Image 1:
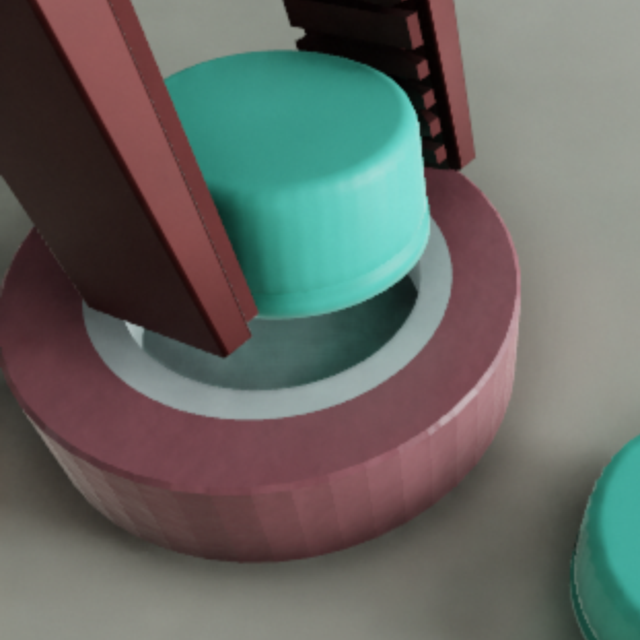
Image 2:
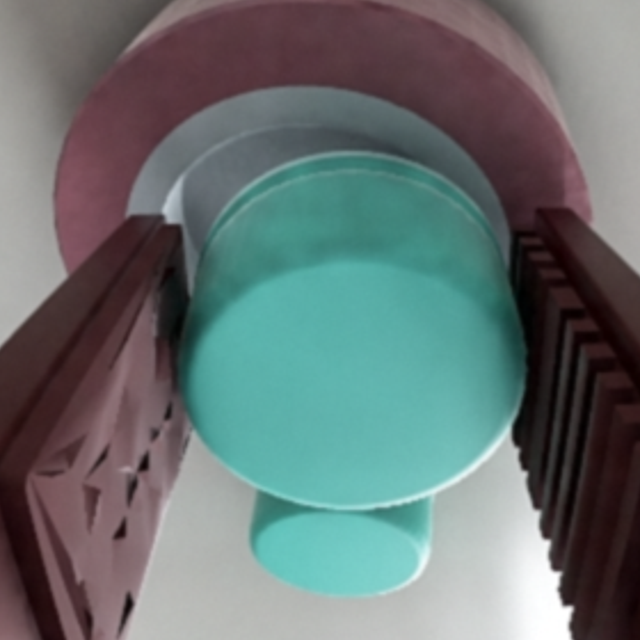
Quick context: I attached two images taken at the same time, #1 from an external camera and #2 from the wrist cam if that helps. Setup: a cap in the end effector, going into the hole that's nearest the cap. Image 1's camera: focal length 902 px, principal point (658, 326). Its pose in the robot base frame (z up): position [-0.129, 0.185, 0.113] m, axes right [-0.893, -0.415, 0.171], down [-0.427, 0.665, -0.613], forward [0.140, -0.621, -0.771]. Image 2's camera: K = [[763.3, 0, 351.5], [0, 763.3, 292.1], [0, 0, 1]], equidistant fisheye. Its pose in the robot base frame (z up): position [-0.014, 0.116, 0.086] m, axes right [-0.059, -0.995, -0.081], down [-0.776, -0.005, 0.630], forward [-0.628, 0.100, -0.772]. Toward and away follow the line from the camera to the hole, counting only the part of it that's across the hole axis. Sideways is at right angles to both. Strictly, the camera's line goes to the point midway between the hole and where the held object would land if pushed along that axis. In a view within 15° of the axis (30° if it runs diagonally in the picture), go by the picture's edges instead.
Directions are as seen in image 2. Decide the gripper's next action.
Tilt the cap's tail end 4° to the left and 7° away from the viewer, pivoting on its leading end. Move the cap 0.0046 m to the left. Then push it straight in.
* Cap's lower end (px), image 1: (297, 229)
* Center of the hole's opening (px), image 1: (277, 273)
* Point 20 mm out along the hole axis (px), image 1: (249, 156)
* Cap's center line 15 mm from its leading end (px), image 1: (276, 128)
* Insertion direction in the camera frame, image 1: [-0.17, 0.61, 0.77]
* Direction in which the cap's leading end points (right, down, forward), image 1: [-0.12, 0.71, 0.69]
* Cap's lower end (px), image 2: (351, 294)
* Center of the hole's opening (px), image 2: (313, 267)
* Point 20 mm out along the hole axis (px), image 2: (288, 397)
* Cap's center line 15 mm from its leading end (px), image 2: (352, 384)
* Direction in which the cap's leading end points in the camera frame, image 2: [-0.01, -0.55, 0.84]
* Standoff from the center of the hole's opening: 0.0045 m
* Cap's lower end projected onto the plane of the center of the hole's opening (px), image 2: (354, 269)
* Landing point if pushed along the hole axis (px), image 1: (302, 252)
